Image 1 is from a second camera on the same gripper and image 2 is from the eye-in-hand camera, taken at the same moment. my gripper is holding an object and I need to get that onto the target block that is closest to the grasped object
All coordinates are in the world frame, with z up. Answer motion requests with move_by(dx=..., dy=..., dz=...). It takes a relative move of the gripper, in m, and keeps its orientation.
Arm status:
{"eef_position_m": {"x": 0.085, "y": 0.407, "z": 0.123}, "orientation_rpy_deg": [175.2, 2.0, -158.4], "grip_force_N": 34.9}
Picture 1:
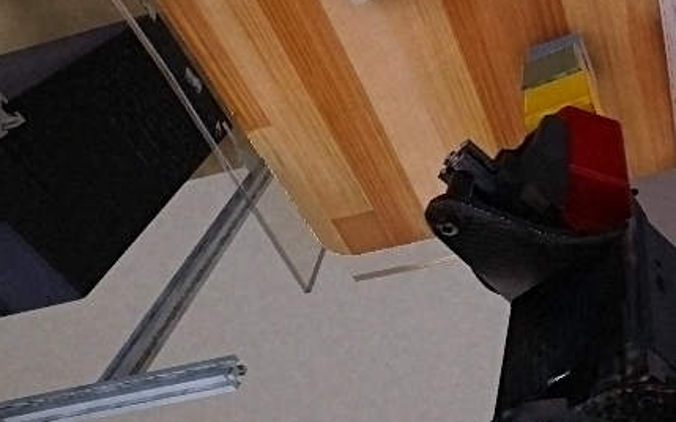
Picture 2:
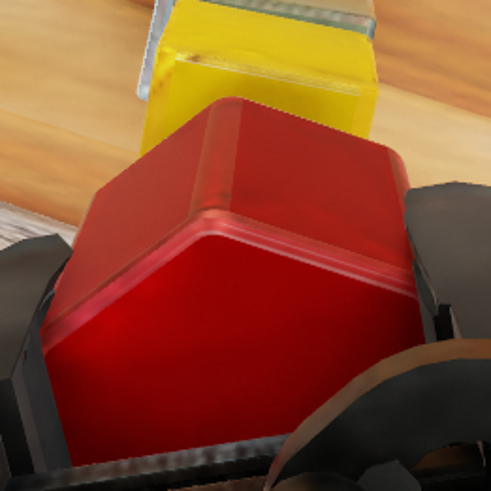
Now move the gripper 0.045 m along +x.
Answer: move_by(dx=0.045, dy=0.000, dz=0.000)
